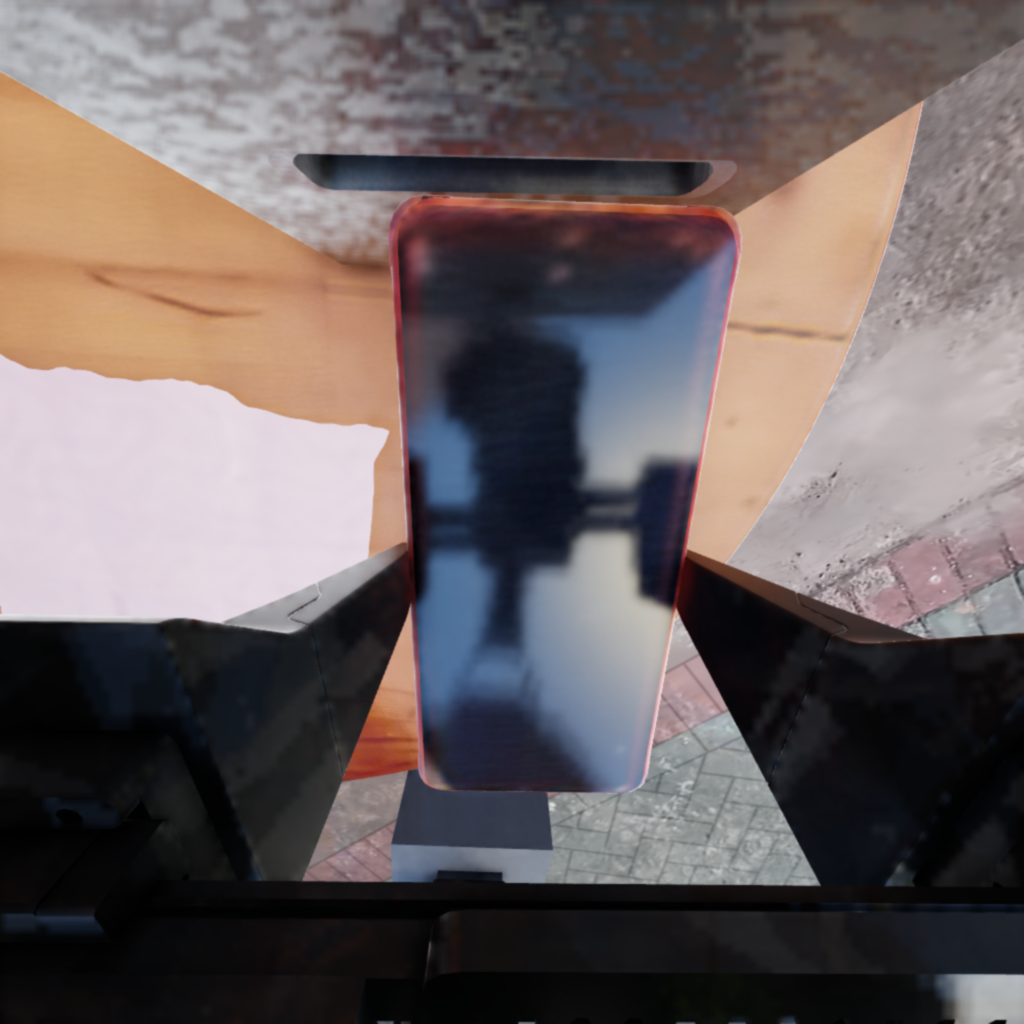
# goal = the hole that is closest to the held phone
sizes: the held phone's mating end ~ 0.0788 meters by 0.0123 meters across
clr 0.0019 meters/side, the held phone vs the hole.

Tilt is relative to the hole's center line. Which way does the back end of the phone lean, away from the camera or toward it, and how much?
Toward the camera, 6 degrees.

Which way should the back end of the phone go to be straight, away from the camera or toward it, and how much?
Away from the camera, 6 degrees.

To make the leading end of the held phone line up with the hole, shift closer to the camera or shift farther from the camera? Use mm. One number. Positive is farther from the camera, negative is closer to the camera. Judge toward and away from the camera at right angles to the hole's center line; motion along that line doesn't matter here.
-6.5

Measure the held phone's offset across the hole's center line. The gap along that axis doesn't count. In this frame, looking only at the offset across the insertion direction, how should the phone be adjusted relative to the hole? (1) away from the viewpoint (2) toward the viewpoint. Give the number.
2

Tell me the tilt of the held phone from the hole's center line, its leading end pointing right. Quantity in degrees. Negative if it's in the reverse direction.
1

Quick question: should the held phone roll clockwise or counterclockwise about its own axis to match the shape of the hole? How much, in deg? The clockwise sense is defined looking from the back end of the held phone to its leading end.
Clockwise, 1 degree

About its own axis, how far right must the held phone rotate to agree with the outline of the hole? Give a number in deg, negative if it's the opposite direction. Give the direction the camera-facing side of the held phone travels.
1

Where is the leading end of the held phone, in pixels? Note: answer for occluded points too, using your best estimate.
(567, 206)

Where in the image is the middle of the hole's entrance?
(506, 177)

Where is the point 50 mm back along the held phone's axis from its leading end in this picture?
(552, 435)

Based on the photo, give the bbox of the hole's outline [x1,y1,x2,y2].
[298, 153, 713, 196]

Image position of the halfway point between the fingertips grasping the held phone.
(537, 561)

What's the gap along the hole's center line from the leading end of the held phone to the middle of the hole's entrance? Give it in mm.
3.0 mm

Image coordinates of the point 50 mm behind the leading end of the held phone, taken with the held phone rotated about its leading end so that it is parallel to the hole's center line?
(555, 432)

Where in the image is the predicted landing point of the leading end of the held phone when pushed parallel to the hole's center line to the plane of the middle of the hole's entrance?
(568, 189)
